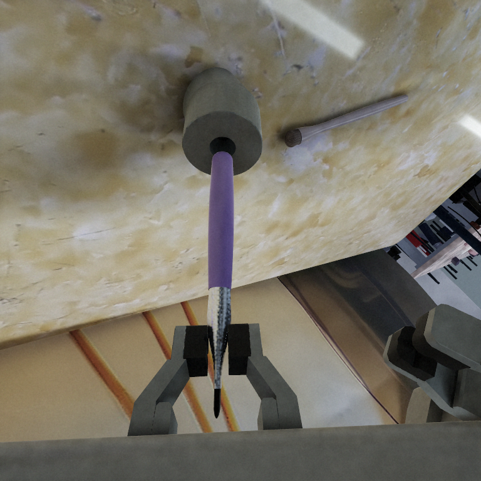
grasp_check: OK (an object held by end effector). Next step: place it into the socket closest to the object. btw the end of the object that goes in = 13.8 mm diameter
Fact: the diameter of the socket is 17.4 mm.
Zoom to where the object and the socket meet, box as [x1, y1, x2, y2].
[170, 100, 290, 220]
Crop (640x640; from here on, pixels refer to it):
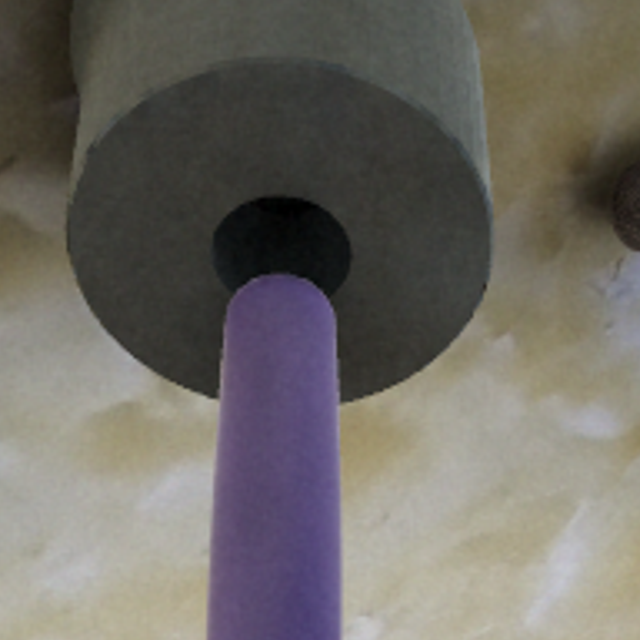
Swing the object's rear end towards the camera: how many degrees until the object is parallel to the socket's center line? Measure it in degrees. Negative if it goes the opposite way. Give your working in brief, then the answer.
If it were straight, the object would be seen about 40° from end-on
It's seen about 49° from end-on
Its rear end leans 49 - 40 = 9° farther from the camera, so its leading end points closer to the camera
Answer: 9
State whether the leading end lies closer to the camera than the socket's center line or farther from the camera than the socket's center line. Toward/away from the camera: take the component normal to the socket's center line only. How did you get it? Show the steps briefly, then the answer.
Leading end at [281, 290], socket at [281, 255]
Gap along the axis ≈ 11.8 mm
Pushed straight in, it lands at [282, 225]
Its miss has a component of 30.2 px closer to the camera
Scale that way ≈ 6.7 px/mm
Offset = 30.2 / 6.7 = 4.5 mm
Answer: closer
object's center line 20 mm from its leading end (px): [278, 431]
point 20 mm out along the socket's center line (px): [278, 368]
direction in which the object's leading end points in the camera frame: [-0.01, -0.91, 0.42]
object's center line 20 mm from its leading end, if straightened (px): [278, 412]
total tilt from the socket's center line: 9°
